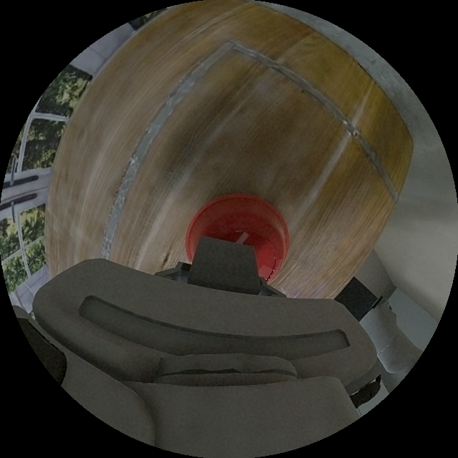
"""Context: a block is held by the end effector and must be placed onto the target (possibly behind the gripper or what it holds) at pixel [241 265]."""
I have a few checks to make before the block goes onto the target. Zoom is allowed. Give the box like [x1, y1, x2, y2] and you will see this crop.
[140, 150, 290, 300]
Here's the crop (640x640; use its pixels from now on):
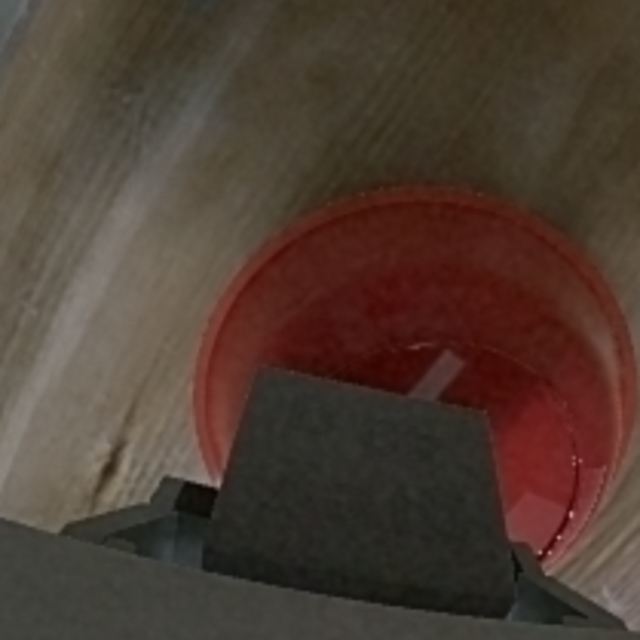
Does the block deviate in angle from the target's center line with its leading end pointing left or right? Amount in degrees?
3 degrees right
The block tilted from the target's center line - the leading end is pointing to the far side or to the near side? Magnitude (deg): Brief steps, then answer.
If it were straight, the block would be seen about 28° from end-on
It's seen about 43° from end-on
Its tail end leans 43 - 28 = 15° to the far side, so its leading end points to the near side
=> 15 degrees to the near side
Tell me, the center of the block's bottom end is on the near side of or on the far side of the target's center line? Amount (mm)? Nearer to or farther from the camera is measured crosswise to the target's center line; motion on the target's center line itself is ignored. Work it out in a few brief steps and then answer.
Leading end at (349, 473), target at (431, 490)
Gap along the axis ≈ 23.0 mm
Pushed straight on, it lands at (351, 433)
Its miss has a component of 62.3 px to the near side
Scale that way ≈ 3.14 px/mm
Offset = 62.3 / 3.14 = 19.8 mm
=> 19.8 mm to the near side
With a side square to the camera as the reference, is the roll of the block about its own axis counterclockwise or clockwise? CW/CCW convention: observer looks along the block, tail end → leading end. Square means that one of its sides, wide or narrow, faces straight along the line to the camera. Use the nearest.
clockwise
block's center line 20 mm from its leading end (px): (344, 533)
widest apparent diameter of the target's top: 239 px
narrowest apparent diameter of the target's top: 205 px
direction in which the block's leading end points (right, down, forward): [0.02, -0.52, 0.85]
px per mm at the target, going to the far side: 3.0
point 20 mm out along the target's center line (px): (438, 528)
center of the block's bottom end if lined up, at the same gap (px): (439, 534)
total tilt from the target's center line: 15 degrees
